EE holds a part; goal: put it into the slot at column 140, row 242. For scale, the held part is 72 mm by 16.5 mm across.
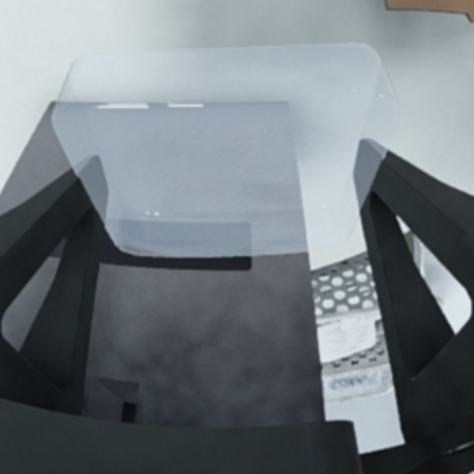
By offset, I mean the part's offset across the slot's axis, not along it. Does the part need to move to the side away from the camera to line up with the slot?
Yes

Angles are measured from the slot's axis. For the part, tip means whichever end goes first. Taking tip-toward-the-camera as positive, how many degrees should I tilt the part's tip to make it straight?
8 degrees

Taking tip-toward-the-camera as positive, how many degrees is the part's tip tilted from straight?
-8 degrees

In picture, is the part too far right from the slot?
Yes

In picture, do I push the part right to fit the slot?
No

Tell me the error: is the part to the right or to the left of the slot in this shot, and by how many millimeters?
To the right, 30 millimeters

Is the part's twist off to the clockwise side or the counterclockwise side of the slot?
counterclockwise

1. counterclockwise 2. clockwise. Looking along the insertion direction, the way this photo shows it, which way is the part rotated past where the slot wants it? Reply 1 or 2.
1

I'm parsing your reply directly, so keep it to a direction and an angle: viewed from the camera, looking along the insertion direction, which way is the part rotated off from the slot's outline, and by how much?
counterclockwise 2°
